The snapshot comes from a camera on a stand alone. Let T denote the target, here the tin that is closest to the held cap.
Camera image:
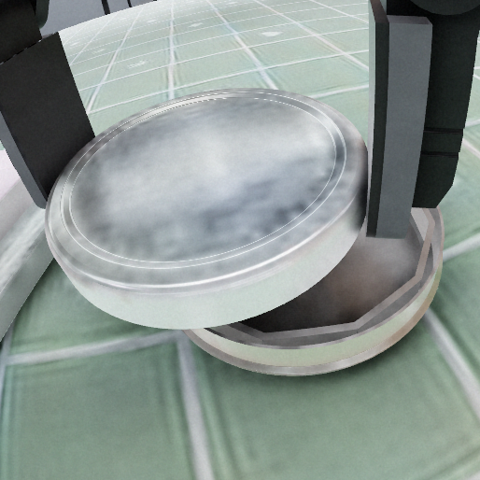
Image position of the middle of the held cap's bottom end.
[205, 190]
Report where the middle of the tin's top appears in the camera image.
[295, 214]
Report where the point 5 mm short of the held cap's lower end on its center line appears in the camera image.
[200, 171]
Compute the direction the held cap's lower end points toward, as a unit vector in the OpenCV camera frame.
[0.11, 0.79, 0.60]
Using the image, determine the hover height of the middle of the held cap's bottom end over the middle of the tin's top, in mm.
8
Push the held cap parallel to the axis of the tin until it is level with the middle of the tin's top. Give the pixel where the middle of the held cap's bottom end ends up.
[213, 217]
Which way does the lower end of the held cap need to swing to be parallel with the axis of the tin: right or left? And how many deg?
0.8 degrees right
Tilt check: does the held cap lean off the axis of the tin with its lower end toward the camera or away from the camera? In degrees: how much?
0.5 degrees away
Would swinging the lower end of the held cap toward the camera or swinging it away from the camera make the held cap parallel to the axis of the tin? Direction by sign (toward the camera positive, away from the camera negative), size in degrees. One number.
0.5
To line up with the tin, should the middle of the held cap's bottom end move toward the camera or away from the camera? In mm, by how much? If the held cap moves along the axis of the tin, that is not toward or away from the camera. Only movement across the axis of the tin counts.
5 mm toward
